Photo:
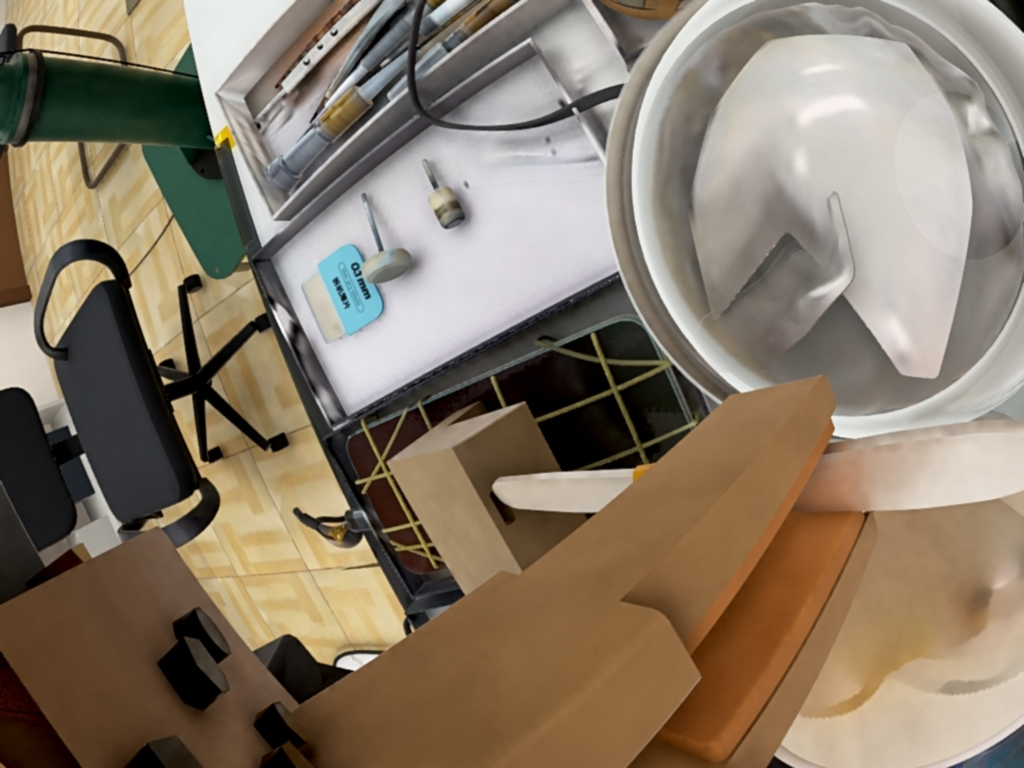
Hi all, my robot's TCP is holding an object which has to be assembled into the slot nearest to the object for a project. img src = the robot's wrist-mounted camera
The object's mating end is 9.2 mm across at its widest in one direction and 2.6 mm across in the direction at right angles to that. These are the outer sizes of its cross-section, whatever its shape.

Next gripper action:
Tilt the object's tail end 3.0° further from the camera, pivoting on its leading end. Turn it 9.4° clockwise, as seen from its tail end. Shift the object 3.5 mm toward the bottom of the picture and 5.0 mm further from the camera. Then guide it straight in.

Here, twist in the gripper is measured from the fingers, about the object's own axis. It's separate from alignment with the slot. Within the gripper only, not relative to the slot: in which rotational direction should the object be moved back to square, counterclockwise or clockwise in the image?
Clockwise
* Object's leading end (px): (499, 492)
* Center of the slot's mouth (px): (503, 506)
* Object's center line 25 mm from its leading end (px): (557, 491)
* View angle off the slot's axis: 30.3°
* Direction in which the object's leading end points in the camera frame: [-0.47, 0.19, 0.86]
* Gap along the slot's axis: 6.9 mm
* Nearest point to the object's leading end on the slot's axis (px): (517, 506)
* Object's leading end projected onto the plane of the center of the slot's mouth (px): (485, 493)
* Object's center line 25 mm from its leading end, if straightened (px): (562, 489)
